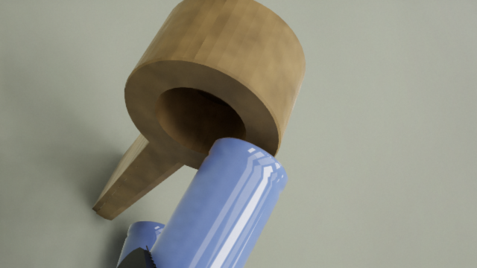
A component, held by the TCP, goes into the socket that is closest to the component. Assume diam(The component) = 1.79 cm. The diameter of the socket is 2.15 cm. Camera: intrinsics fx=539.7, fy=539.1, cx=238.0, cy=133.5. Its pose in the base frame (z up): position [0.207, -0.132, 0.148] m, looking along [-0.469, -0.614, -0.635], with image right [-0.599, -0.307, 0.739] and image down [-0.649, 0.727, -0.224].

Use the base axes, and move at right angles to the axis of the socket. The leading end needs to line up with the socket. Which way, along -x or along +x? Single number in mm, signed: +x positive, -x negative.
10.9
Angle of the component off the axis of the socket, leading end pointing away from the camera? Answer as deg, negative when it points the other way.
-17
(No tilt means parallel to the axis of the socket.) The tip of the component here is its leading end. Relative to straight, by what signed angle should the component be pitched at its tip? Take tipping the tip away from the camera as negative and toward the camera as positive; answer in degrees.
-17°
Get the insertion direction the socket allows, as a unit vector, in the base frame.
[0.00, -1.00, 0.00]
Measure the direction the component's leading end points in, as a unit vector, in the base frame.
[0.07, -0.95, 0.29]
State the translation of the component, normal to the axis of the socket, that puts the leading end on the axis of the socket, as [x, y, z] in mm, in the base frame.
[10.9, 0.0, -8.4]
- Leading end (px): [252, 158]
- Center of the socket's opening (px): [199, 123]
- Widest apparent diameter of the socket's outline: 98 px
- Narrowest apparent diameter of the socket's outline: 59 px
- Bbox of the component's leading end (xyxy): [216, 134, 290, 181]
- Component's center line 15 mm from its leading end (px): [219, 218]
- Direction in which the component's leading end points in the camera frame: [0.46, -0.81, 0.36]
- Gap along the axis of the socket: 3.6 mm
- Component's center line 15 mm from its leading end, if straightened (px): [230, 215]
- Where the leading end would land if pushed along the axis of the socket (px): [257, 146]
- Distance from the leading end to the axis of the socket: 13.7 mm
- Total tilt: 18°
